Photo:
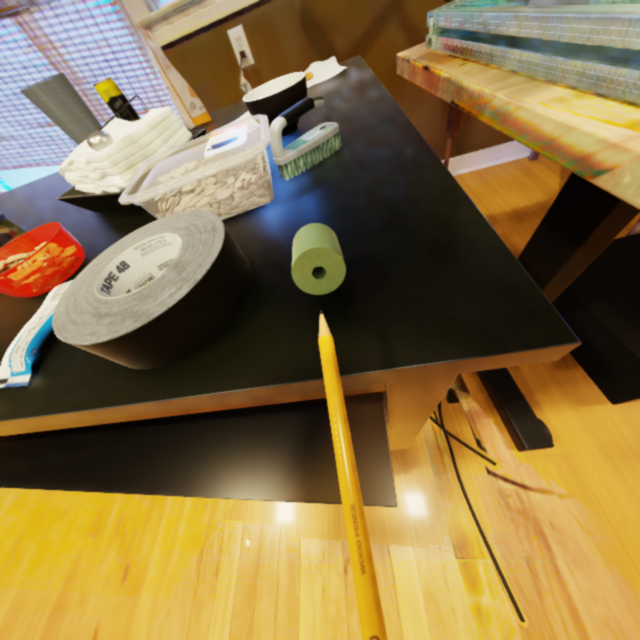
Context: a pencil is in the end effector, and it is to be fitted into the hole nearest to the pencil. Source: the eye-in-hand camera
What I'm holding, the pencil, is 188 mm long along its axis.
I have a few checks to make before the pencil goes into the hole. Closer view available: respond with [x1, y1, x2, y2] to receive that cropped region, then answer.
[240, 250, 370, 380]
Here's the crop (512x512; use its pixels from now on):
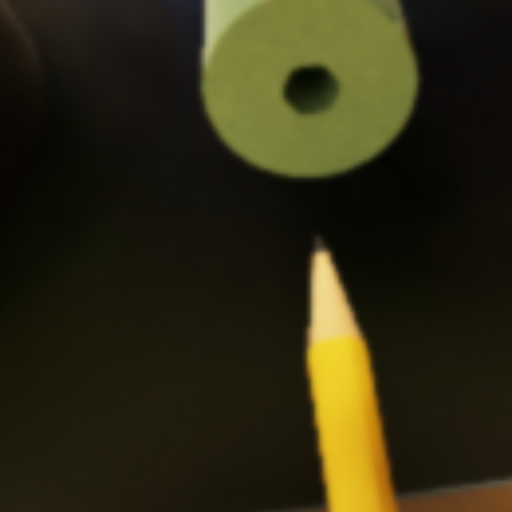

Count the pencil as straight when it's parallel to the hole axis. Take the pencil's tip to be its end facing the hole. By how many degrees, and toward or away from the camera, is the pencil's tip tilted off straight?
20 degrees, toward the camera.

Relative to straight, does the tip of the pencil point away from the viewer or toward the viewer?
toward

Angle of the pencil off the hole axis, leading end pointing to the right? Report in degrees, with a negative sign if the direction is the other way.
-2

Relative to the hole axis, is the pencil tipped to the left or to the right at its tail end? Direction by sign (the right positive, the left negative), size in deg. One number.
2

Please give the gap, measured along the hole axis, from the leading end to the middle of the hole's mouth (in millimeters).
33 mm

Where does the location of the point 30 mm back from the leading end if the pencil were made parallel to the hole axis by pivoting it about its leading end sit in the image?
(337, 403)

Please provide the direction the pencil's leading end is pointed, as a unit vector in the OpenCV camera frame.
[-0.14, -0.88, 0.46]

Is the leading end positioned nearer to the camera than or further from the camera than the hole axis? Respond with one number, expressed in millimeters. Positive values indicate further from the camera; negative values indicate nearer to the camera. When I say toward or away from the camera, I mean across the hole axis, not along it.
4

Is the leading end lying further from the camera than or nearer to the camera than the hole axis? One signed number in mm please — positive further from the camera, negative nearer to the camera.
4

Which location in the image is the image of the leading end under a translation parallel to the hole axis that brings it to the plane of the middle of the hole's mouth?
(303, 111)

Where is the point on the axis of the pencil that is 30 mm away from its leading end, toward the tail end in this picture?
(352, 444)

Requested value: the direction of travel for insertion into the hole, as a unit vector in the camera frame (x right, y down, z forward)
[-0.07, -0.67, 0.74]

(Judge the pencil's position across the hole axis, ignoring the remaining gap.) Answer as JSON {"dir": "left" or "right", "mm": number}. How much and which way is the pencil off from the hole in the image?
{"dir": "left", "mm": 2}

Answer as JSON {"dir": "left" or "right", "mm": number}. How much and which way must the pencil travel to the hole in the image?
{"dir": "right", "mm": 2}

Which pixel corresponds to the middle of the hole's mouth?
(311, 90)

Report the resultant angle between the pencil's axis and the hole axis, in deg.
20 degrees
